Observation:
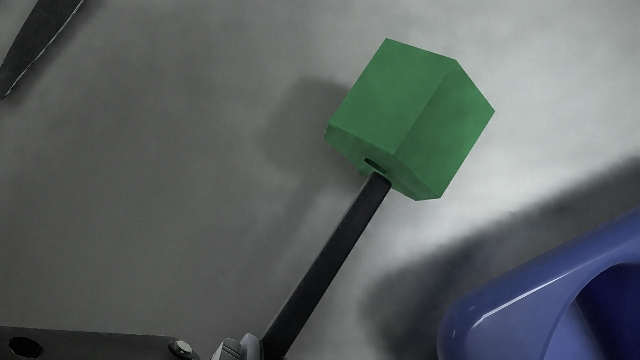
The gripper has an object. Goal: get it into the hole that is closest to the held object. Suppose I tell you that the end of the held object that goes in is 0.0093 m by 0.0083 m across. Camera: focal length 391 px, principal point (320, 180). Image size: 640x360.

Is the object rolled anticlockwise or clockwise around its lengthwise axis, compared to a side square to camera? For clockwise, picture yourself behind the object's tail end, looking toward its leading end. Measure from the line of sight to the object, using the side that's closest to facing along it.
clockwise
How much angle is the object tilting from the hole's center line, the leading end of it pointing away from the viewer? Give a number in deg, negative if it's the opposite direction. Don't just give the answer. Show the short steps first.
If it were straight, the object would be seen about 79° from end-on
It's seen about 81° from end-on
Its tail end leans 81 - 79 = 2° away from the viewer, so its leading end points toward the viewer
Answer: -2
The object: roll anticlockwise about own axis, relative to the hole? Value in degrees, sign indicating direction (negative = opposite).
-6
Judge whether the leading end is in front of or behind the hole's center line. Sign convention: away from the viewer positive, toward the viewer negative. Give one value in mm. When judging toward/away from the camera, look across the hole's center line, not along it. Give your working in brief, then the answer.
Leading end at (383, 176), hole at (375, 166)
Gap along the axis ≈ 2.2 mm
Pushed straight in, it lands at (386, 171)
Its miss has a component of 1.0 px toward the viewer
Scale that way ≈ 0.54 px/mm
Offset = 1.0 / 0.54 = 1.9 mm
Answer: -1.9
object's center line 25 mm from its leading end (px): (347, 230)
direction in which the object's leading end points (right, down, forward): [0.55, -0.83, 0.06]
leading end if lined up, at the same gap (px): (372, 170)
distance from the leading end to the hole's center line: 4.9 mm
